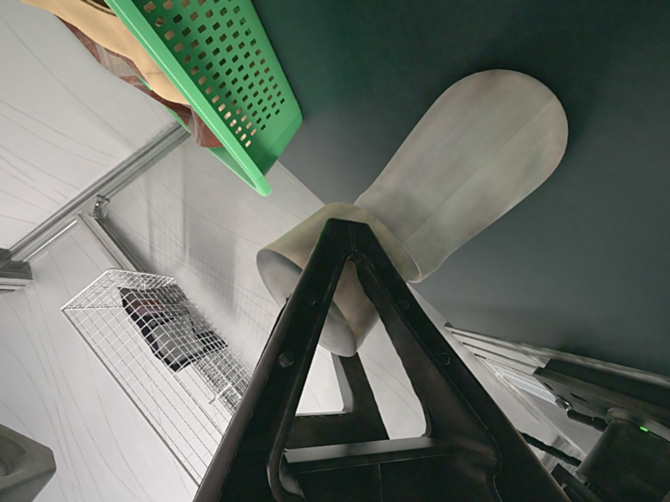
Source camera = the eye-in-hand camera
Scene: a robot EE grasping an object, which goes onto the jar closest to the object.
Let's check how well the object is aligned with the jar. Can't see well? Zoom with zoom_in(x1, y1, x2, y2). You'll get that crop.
zoom_in(260, 100, 480, 320)
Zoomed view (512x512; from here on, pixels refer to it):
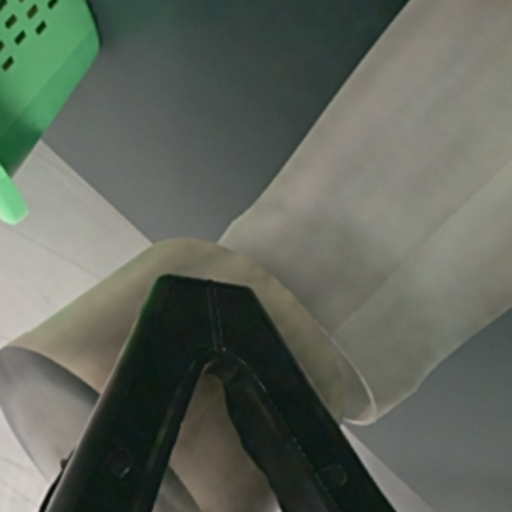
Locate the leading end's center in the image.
[224, 356]
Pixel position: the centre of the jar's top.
[282, 344]
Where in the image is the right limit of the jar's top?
[367, 426]
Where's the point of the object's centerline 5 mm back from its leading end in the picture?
[208, 371]
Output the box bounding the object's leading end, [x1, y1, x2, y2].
[129, 238, 344, 457]
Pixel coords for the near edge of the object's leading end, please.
[286, 288]
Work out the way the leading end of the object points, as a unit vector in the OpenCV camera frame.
[0.64, -0.57, 0.51]
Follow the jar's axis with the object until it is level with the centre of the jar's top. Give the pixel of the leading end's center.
[264, 315]
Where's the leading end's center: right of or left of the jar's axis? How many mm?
left, 6.3 mm
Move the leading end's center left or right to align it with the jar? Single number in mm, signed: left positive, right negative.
-6.3
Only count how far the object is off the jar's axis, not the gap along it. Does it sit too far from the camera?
No.
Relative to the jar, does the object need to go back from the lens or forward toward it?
Back from the lens, 5.6 mm.
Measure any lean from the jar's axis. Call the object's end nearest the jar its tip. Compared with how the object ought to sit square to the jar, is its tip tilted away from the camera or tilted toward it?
Away from the camera
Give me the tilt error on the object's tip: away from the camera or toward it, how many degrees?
Away from the camera, 23°
